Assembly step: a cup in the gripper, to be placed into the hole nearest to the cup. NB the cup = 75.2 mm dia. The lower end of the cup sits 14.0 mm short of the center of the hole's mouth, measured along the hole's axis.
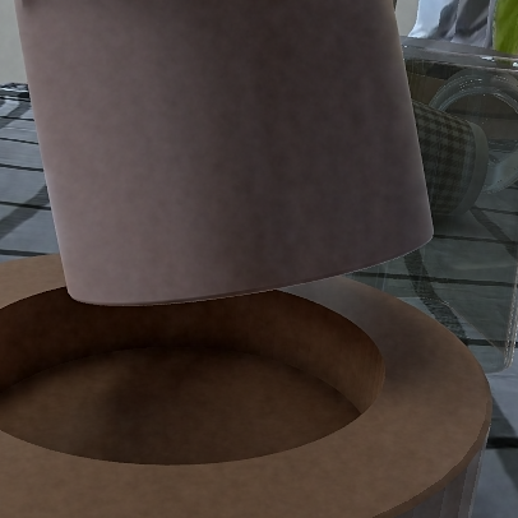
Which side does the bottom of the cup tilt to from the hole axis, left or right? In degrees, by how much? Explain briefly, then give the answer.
Bottom at (258, 259)
30 mm back along its center line: (232, 114)
If it were straight, that would be at (269, 116)
The difference has a component of 36.8 px left
At about 5.12 px/mm, that's 36.8 / 5.12 = 7.2 mm
Its rear end leans asin(7.2 / 30) = 14° that way, so its bottom points right
Final answer: 14° right

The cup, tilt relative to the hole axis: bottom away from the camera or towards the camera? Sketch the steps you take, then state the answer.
If it were straight, the cup would be seen about 71° from end-on
It's seen about 81° from end-on
Its rear end leans 81 - 71 = 10° away from the camera, so its bottom points towards the camera
Final answer: Towards

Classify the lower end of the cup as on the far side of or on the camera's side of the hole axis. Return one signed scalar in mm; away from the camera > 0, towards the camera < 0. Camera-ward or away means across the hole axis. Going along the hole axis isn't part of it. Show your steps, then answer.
Bottom at (258, 259), hole at (184, 348)
Gap along the axis ≈ 14.0 mm
Pushed straight in, it lands at (253, 319)
Its miss has a component of 32.8 px away from the camera
Scale that way ≈ 2.03 px/mm
Offset = 32.8 / 2.03 = 16.2 mm
Final answer: +16.2

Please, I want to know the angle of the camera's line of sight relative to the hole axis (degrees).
64

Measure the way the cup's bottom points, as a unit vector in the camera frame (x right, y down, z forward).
[0.13, 0.96, 0.24]
